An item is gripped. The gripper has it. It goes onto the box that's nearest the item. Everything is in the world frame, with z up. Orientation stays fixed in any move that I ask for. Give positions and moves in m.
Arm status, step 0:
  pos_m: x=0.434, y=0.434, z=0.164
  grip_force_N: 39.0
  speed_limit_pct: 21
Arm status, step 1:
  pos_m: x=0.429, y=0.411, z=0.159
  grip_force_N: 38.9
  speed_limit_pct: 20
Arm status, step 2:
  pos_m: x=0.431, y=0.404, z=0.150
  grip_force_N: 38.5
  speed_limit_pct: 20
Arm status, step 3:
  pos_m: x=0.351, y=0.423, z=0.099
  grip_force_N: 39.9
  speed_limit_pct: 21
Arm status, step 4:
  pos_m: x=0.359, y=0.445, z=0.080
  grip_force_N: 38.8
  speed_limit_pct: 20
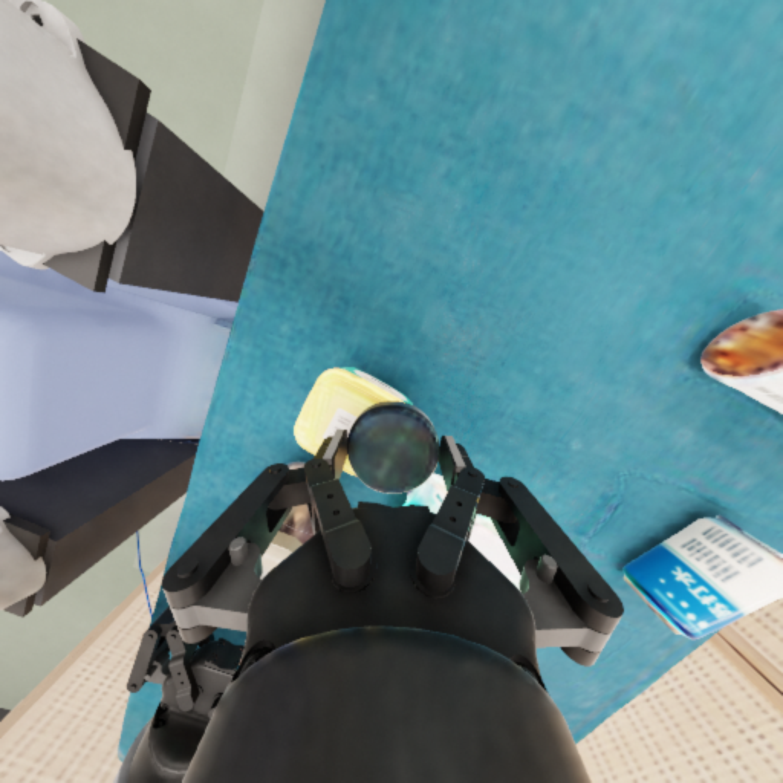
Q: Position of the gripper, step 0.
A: x=0.434, y=0.434, z=0.164

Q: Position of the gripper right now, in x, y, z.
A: x=0.359, y=0.445, z=0.080

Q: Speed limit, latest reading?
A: 20%

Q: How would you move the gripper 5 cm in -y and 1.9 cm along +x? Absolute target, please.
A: x=0.378, y=0.395, z=0.080
